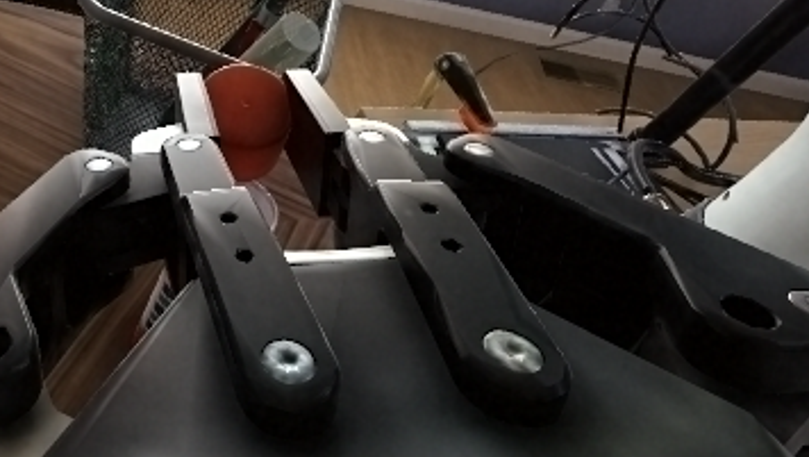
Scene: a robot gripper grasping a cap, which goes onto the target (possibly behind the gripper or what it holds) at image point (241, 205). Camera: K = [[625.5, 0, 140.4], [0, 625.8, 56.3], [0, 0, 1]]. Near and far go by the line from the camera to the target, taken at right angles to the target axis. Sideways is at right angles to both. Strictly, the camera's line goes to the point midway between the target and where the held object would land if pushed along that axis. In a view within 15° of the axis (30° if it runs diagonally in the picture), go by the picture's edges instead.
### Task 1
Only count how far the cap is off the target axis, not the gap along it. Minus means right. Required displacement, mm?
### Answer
-9.6 mm
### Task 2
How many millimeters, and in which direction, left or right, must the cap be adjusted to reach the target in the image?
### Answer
9.6 mm, right
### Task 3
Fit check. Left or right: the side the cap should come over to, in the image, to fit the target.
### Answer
Right
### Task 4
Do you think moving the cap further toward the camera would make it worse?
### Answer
No
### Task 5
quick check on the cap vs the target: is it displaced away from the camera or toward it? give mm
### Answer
away from the camera, 4.1 mm
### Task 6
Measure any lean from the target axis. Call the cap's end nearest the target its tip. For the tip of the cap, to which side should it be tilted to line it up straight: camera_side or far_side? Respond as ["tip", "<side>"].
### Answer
["tip", "camera_side"]
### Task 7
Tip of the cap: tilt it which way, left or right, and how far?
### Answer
4° to the left
